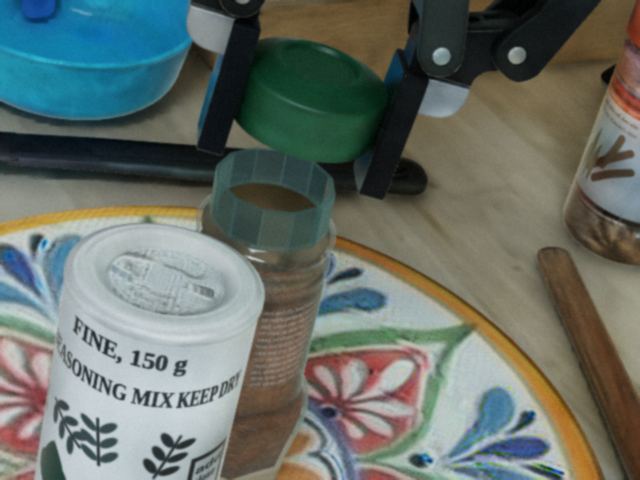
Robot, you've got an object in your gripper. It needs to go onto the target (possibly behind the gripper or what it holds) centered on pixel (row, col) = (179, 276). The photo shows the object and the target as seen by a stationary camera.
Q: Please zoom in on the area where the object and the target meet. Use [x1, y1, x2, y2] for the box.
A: [120, 0, 420, 300]
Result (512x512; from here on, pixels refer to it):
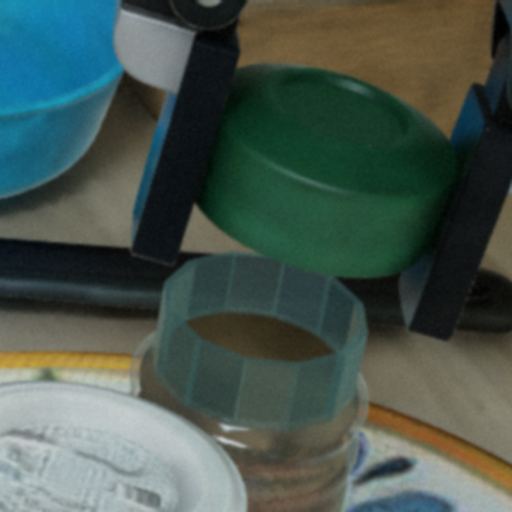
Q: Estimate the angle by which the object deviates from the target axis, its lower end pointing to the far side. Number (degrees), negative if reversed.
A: -3
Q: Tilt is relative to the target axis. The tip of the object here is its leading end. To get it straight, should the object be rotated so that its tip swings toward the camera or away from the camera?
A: Away from the camera
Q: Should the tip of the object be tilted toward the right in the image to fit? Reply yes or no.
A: yes
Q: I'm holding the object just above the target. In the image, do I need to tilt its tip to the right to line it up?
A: Yes
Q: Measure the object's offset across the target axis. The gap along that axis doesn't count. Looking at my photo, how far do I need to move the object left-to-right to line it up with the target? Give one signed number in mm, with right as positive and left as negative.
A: -3.3 mm
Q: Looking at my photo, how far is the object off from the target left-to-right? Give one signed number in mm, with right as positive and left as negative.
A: +3.3 mm
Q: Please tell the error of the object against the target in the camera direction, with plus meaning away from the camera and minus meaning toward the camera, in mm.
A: -2.7 mm
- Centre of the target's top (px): (266, 306)
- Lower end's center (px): (307, 209)
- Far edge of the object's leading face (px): (318, 154)
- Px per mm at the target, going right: 6.0
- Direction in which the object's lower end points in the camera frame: [-0.29, 0.80, 0.52]
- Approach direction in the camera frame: [-0.19, 0.80, 0.57]
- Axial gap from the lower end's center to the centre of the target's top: 21.3 mm
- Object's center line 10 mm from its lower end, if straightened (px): (319, 155)
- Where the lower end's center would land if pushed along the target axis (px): (284, 319)
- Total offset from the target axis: 4.3 mm
